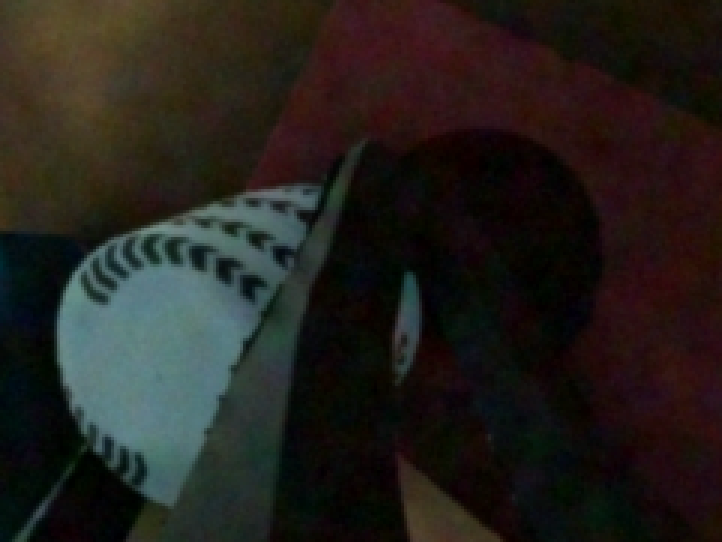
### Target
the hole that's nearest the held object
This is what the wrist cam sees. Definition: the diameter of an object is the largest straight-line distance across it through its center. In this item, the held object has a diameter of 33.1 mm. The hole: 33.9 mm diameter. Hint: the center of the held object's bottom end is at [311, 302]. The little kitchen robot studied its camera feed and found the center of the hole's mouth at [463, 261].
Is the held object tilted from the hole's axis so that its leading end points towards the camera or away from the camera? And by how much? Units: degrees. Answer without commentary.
Away, 4 degrees
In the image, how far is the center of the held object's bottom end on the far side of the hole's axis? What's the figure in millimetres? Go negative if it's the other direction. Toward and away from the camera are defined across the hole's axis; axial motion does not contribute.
19
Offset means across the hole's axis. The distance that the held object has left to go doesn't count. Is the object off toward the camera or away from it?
away
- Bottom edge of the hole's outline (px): [463, 391]
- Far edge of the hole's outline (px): [350, 264]
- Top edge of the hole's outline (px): [464, 128]
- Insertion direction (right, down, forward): [0.62, -0.05, 0.78]
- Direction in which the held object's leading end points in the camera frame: [0.54, -0.27, 0.80]
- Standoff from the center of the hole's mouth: 7 mm
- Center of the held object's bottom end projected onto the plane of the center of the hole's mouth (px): [338, 301]
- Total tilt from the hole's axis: 13 degrees
